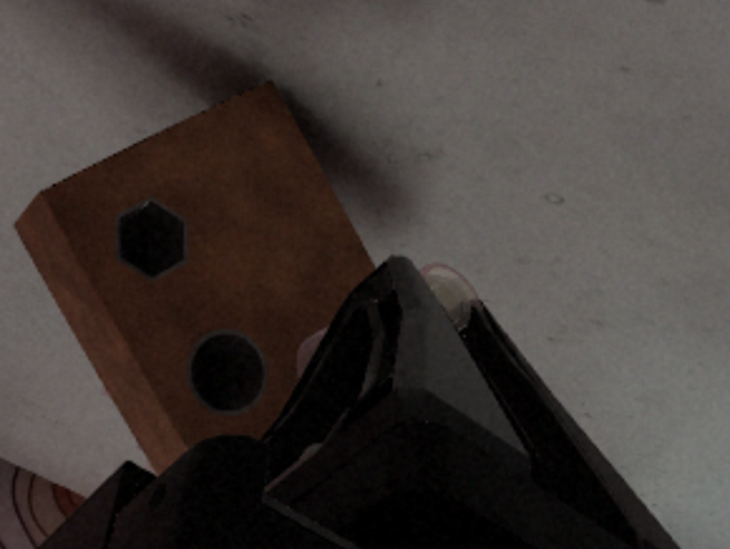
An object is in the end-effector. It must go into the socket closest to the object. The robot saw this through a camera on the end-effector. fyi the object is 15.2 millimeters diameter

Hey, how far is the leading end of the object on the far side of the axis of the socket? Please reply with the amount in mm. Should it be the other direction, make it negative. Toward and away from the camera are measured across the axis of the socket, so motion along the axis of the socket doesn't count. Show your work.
Leading end at x=327, y=371, socket at x=228, y=372
Gap along the axis ≈ 31.0 mm
Pushed straight in, it lands at x=263, y=388
Its miss has a component of 29.6 px to the far side
Scale that way ≈ 4.12 px/mm
Offset = 29.6 / 4.12 = 7.2 mm
Answer: 7.2
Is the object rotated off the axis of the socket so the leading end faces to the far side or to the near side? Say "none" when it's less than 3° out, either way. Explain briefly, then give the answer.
If it were straight, the object would be seen about 29° from end-on
It's seen about 42° from end-on
Its back end leans 42 - 29 = 13° to the far side, so its leading end points to the near side
Answer: near side
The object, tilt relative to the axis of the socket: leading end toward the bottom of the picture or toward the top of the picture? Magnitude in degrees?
down, 9°
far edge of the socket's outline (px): x=261, y=362
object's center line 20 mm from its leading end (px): x=391, y=335
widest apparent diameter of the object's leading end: 77 px
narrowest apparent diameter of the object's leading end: 57 px
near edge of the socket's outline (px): x=193, y=382
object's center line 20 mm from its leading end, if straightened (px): x=379, y=358
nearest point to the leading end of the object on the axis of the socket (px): x=288, y=353
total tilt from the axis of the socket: 16°
